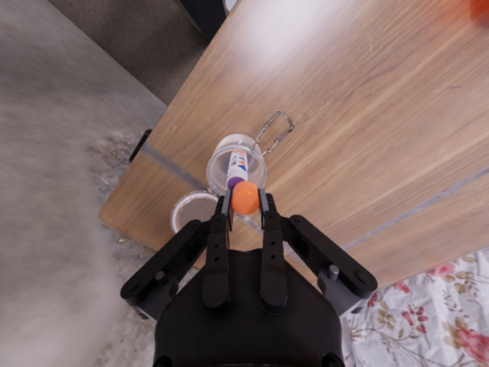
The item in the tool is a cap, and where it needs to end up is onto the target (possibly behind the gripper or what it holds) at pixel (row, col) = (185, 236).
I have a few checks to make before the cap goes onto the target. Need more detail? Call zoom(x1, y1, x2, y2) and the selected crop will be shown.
zoom(180, 130, 280, 230)
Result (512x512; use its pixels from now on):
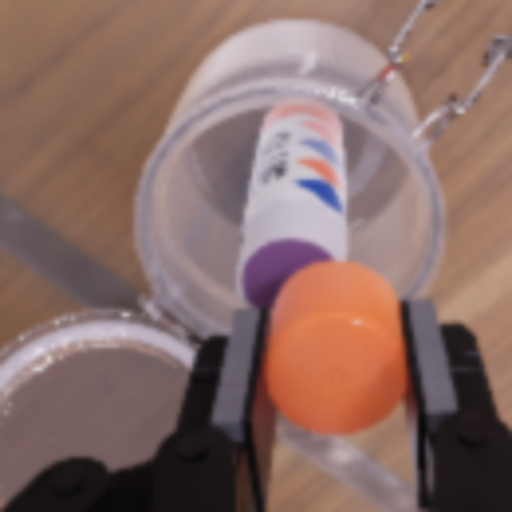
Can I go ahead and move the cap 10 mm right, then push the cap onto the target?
No. That move goes the wrong way. Swing the cap's back end 6 degrees to the far side, pivoting on its leading end. Shift the cap 10 mm left. Then push it straight on.
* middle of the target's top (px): (291, 283)
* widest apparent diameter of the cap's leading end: 128 px
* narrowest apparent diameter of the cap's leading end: 112 px
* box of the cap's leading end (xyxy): [273, 260, 400, 373]
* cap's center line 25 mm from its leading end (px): (336, 379)
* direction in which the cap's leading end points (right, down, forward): [0.01, -0.41, 0.91]
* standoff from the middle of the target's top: 14 mm
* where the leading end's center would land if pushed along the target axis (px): (336, 285)
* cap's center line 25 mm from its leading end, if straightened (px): (338, 391)
